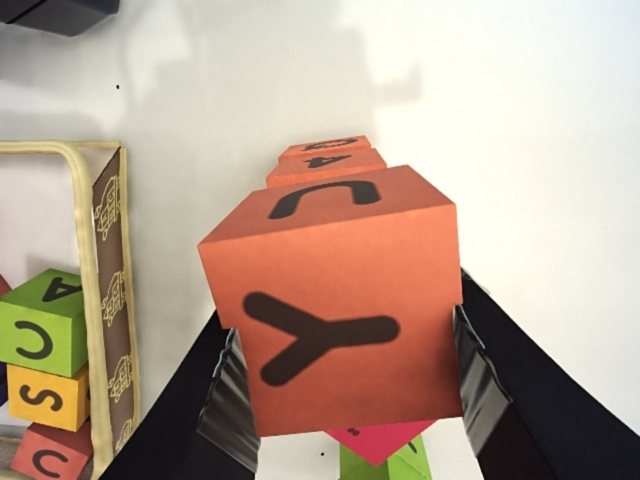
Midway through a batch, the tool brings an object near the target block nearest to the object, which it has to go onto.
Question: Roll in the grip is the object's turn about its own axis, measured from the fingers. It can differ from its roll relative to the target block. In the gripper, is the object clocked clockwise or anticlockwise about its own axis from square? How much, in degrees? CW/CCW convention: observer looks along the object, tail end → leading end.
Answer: Anticlockwise, 1°
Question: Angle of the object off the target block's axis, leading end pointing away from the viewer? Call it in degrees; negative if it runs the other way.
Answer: 1
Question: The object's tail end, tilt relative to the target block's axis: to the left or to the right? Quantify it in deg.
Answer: 0°
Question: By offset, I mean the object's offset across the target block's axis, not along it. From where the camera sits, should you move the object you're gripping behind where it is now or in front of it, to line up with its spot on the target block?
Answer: Behind
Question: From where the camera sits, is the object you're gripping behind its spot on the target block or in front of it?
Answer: In front
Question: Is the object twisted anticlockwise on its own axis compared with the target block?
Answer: Yes
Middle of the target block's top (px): (332, 228)
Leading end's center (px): (341, 250)
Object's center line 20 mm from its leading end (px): (341, 276)
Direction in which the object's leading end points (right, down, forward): [0.05, -0.34, 0.94]
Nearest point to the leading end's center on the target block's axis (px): (330, 262)
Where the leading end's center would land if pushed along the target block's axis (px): (340, 218)
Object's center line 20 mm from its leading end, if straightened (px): (341, 278)
